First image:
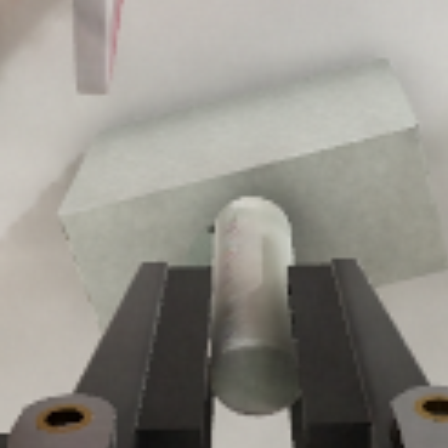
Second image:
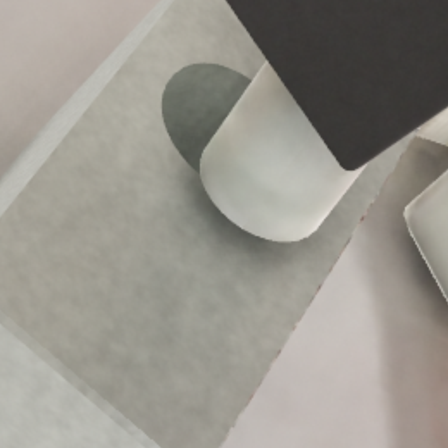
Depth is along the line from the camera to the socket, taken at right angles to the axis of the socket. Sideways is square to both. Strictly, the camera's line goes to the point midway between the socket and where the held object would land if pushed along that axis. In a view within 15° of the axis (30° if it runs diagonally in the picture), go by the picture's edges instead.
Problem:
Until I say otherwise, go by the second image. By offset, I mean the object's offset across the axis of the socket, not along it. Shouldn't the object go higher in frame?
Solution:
Yes
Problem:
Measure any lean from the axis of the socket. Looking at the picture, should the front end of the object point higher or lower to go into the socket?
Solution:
higher
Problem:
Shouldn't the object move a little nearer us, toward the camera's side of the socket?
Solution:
No
